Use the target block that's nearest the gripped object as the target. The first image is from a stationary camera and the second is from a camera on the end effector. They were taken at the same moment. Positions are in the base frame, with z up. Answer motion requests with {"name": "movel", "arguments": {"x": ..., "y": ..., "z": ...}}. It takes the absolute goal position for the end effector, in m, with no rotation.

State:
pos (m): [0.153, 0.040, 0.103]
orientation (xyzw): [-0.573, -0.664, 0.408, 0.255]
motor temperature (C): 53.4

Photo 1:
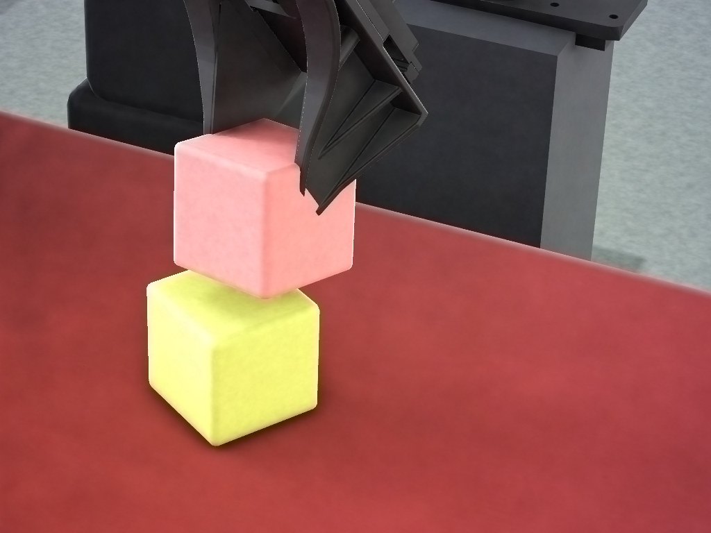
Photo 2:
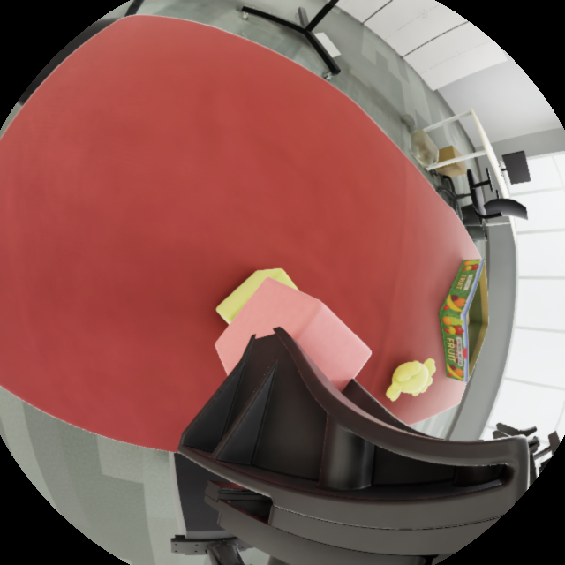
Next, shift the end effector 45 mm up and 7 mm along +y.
{"name": "movel", "arguments": {"x": 0.153, "y": 0.047, "z": 0.148}}
